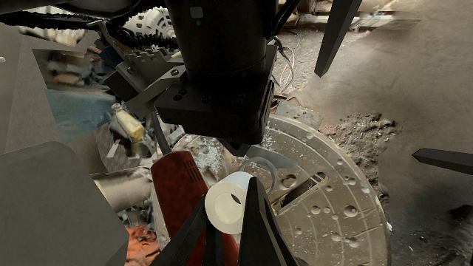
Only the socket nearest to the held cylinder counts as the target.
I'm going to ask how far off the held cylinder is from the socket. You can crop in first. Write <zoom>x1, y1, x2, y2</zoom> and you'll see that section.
<zoom>210, 130, 310, 230</zoom>
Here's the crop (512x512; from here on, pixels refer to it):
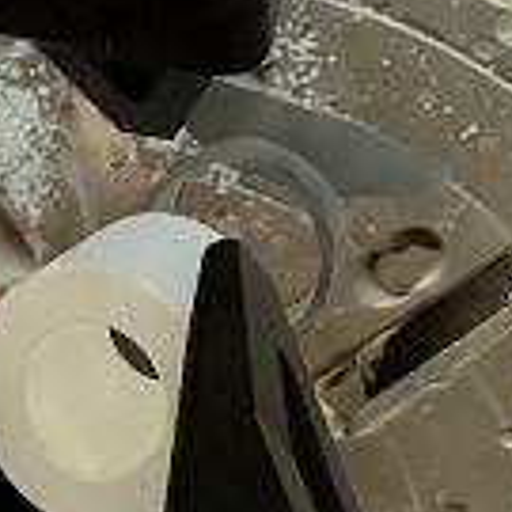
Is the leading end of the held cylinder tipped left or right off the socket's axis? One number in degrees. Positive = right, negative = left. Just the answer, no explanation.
0
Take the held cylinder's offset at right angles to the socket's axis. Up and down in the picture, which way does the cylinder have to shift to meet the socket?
Up
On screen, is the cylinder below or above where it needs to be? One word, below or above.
below
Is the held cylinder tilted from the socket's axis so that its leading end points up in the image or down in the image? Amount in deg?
0 degrees
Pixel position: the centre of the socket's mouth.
(229, 254)
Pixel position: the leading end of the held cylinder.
(165, 319)
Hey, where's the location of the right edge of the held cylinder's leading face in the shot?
(272, 331)
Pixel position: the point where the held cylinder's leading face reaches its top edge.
(165, 211)
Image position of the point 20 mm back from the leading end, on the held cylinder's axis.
(123, 365)
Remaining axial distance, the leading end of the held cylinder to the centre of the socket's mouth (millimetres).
33.2 mm
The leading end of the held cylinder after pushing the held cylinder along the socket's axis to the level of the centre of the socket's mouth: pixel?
(216, 264)
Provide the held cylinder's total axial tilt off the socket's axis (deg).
0
